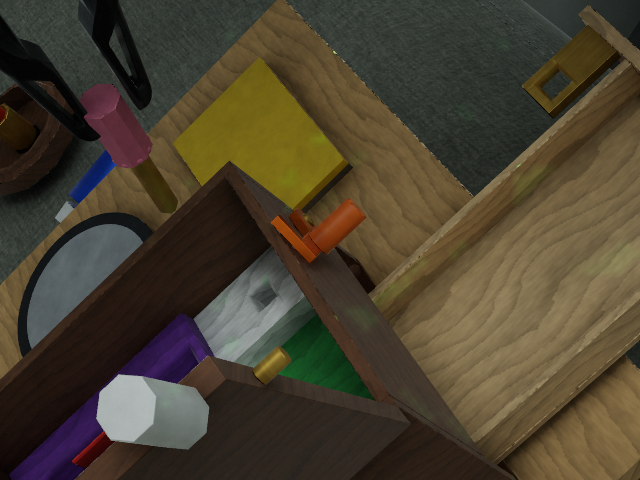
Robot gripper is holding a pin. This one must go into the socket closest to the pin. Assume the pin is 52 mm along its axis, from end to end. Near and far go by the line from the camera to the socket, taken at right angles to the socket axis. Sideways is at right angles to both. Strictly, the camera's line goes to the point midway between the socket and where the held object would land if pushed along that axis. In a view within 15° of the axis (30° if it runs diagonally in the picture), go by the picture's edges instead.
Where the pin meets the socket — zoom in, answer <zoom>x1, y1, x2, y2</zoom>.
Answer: <zoom>40, 40, 360, 360</zoom>
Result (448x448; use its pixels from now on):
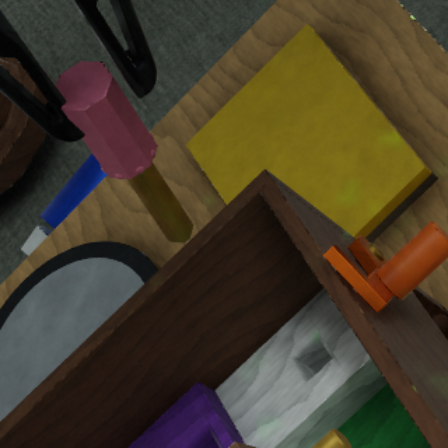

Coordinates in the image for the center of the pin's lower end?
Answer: (183, 236)

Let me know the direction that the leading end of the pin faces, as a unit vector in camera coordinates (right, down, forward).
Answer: [0.27, 0.51, 0.81]

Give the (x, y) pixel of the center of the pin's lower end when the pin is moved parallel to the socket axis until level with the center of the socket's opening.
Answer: (327, 336)

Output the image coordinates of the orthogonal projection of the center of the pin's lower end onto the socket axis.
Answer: (166, 259)

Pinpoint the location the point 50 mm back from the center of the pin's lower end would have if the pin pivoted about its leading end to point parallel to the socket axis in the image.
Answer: (18, 122)

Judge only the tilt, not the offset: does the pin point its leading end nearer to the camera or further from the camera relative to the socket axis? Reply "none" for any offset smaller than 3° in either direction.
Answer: Further

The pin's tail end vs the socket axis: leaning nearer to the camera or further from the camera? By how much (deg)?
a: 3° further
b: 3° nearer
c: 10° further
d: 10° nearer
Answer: d

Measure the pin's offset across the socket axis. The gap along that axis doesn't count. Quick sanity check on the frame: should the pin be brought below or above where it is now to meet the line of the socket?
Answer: Below
